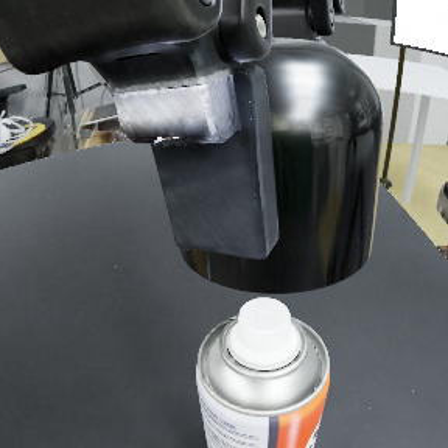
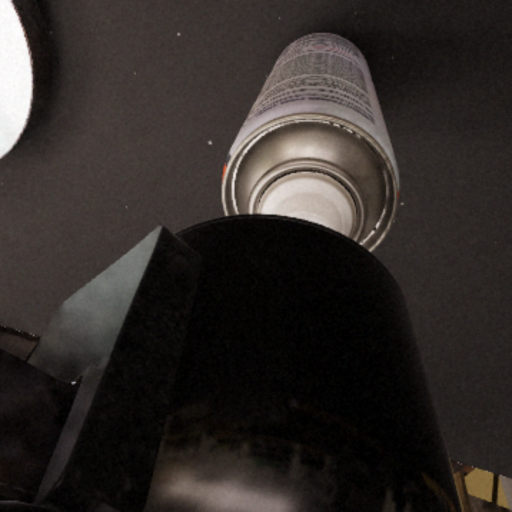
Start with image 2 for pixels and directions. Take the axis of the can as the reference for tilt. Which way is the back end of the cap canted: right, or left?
It's canted right.

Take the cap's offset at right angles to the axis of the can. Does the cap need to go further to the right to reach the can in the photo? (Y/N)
Y

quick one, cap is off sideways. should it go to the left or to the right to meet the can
to the right

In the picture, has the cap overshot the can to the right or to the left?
It has overshot to the left.
